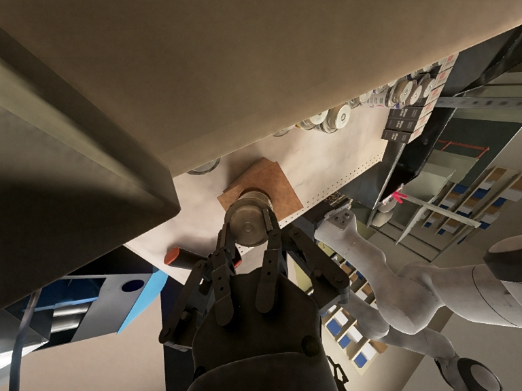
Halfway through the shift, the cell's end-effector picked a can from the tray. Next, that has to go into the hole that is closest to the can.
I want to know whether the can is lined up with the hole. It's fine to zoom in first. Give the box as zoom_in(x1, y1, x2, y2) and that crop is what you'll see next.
zoom_in(220, 160, 320, 260)
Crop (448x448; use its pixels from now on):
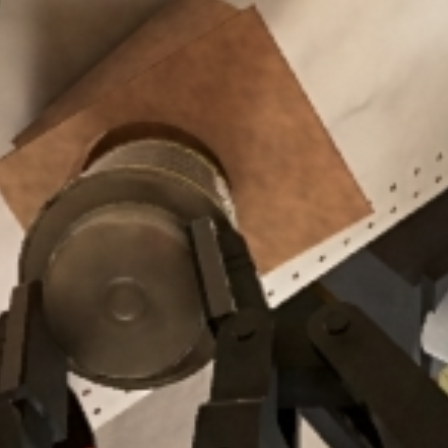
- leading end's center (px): x=153, y=220
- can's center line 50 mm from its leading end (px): x=141, y=253
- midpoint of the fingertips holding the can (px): x=125, y=287
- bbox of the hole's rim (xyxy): [62, 121, 233, 289]
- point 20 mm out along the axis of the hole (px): x=142, y=218
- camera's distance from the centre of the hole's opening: 27.9 cm
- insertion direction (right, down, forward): [0.04, -0.13, 0.99]
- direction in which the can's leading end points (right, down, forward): [0.04, -0.13, 0.99]
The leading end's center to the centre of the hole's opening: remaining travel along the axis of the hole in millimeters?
Unclear from nearly end-on: roughly 0 to 26 mm. A side view would settle it.
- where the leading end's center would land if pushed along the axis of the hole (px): x=154, y=217
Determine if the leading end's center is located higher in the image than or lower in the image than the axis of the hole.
lower
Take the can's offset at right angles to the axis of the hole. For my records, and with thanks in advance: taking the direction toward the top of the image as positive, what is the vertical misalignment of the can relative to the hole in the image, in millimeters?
-4.3 mm
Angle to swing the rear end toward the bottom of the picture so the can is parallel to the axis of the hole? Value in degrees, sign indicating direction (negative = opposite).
0
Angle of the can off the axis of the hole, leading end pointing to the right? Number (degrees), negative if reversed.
-1
